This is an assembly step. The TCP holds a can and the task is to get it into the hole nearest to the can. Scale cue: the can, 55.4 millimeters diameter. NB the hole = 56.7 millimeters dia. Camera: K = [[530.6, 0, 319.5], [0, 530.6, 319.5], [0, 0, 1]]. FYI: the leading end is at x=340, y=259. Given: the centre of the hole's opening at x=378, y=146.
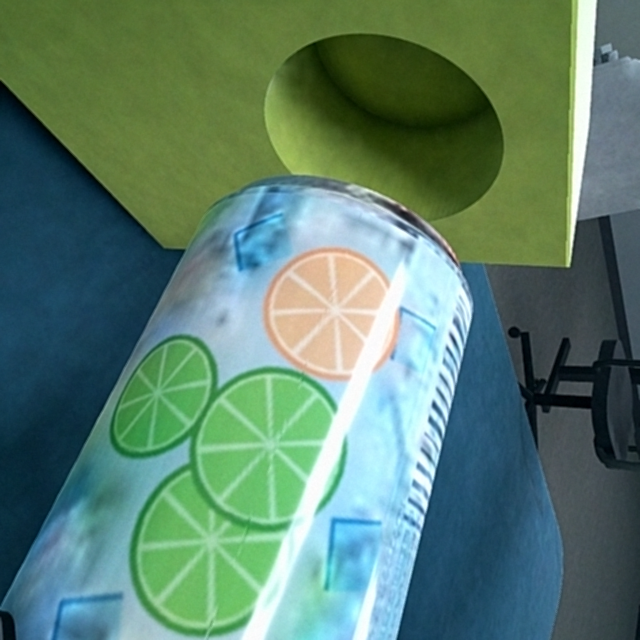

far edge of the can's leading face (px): x=322, y=308
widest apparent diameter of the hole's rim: 246 px
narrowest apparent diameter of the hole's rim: 181 px
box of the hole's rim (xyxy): [264, 34, 503, 223]
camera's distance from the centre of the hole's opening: 13.2 cm
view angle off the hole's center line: 47°
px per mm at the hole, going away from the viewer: 3.1
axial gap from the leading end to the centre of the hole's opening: 34.6 mm
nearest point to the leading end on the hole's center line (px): x=335, y=266
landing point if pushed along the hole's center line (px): x=383, y=137

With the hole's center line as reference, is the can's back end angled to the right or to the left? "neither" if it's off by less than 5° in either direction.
neither

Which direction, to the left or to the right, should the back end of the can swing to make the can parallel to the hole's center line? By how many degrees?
right, 1°

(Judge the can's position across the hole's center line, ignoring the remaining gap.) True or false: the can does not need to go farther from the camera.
False

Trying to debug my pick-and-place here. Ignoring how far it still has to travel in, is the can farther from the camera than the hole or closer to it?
Closer

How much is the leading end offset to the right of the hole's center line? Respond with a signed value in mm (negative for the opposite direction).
0.5
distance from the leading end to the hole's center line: 3.3 mm
